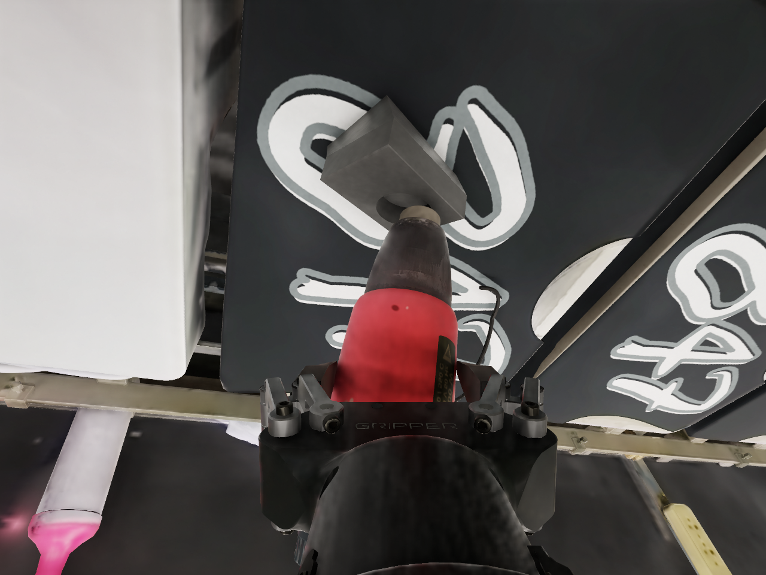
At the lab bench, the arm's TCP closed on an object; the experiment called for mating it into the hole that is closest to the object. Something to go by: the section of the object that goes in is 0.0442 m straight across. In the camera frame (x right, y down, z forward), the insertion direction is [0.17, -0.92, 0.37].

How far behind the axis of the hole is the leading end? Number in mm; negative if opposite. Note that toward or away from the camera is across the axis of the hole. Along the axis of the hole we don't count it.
-7.8
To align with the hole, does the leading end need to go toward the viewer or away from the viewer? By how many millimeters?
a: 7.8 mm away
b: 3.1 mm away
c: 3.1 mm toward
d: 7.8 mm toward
a
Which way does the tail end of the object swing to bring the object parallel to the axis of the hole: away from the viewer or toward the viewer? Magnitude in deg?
7° away
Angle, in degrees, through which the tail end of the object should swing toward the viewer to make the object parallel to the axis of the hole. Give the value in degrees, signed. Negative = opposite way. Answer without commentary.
-7
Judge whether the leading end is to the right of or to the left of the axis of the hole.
Right
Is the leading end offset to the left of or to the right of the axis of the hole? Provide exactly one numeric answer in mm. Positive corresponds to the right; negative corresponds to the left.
13.8
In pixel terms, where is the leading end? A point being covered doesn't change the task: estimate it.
(420, 218)
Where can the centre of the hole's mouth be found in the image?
(403, 210)
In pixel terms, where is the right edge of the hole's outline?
(432, 215)
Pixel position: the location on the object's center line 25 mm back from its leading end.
(416, 244)
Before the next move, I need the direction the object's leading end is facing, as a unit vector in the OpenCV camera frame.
[0.17, -0.87, 0.47]
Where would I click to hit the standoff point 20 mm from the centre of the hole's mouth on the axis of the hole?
(400, 231)
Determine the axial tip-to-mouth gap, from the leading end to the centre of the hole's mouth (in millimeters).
10.1
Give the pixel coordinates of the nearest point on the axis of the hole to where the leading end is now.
(402, 221)
